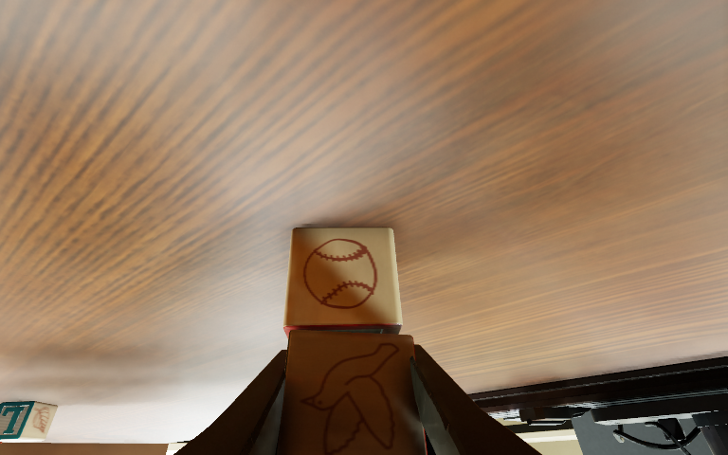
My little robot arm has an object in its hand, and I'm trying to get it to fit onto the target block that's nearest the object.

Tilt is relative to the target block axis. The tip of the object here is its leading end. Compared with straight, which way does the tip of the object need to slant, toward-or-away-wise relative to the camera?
Toward the camera
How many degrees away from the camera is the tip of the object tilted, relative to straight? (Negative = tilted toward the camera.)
7°
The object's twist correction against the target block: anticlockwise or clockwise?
The twist correction is anticlockwise.
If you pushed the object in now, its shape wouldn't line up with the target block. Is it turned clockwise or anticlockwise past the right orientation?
It's turned clockwise past it.
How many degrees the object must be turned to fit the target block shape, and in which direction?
7° counterclockwise
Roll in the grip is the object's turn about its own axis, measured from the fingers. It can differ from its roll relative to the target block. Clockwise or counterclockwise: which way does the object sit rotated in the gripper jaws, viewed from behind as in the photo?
Clockwise
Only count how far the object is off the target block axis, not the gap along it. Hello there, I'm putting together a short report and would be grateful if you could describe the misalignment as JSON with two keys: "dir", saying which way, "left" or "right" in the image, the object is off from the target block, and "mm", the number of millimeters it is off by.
{"dir": "right", "mm": 0.6}
